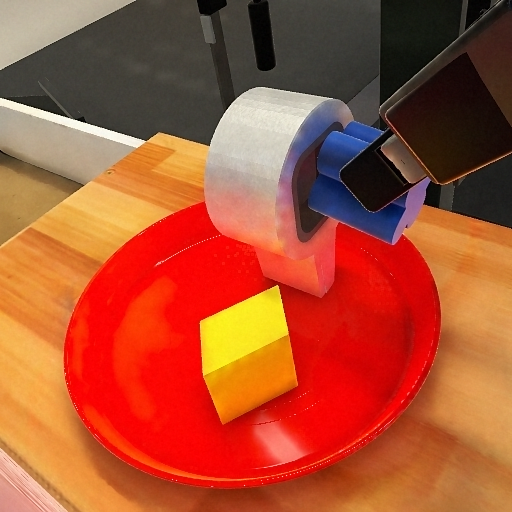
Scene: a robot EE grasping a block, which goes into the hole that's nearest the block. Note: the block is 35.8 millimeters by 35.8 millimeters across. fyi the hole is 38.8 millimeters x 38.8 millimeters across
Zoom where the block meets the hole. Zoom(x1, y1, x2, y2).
zoom(270, 30, 500, 260)
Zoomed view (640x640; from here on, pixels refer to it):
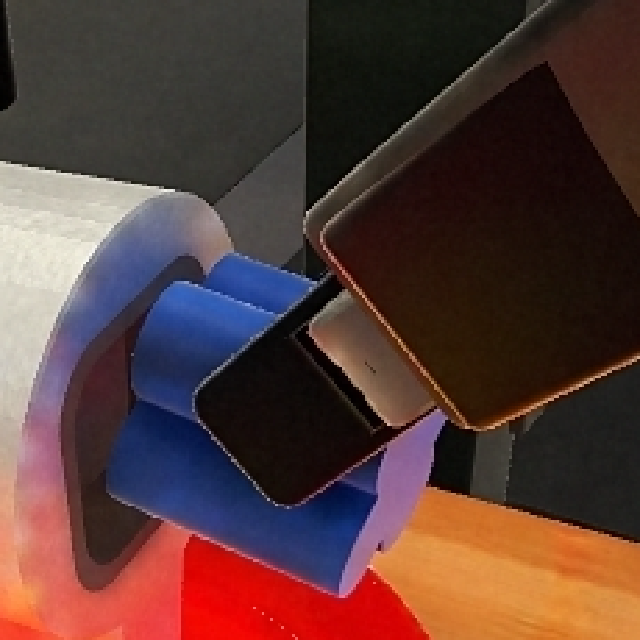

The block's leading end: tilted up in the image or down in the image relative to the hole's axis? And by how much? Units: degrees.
up, 8 deg

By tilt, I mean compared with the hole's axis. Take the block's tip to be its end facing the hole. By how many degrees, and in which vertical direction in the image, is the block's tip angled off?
8° up

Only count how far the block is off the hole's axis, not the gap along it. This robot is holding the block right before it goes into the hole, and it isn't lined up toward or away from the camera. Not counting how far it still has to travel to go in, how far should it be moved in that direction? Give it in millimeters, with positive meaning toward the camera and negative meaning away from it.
-3.7 mm

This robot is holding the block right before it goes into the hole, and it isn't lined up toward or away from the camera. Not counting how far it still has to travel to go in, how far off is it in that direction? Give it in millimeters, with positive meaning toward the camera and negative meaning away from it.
+3.7 mm

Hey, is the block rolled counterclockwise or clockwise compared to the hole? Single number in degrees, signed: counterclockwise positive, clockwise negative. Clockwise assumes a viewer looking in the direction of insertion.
-15

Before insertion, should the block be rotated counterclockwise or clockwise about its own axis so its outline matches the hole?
counterclockwise

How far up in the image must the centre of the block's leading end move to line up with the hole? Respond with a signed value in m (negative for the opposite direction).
-0.0088

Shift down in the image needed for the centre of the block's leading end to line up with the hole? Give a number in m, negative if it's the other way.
+0.0088

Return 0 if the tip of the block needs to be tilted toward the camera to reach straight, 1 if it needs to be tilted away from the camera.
1

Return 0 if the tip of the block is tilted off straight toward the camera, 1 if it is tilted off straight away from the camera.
0

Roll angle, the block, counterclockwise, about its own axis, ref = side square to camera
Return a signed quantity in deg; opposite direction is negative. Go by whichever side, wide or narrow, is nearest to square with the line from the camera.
+25

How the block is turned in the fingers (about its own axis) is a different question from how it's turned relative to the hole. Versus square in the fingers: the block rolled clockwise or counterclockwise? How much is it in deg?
clockwise, 8 deg

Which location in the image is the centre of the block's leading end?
(173, 375)

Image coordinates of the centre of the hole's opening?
(142, 426)

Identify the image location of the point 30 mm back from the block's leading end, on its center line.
(351, 446)

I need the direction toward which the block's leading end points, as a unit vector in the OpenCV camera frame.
[-0.82, -0.42, 0.39]

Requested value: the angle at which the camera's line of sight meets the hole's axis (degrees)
64 deg

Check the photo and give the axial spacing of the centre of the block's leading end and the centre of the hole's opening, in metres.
0.0047 m

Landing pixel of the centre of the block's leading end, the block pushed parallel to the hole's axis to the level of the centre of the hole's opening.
(146, 369)

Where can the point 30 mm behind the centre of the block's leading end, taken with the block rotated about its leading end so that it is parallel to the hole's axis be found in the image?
(355, 418)

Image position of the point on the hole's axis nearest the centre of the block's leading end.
(168, 432)
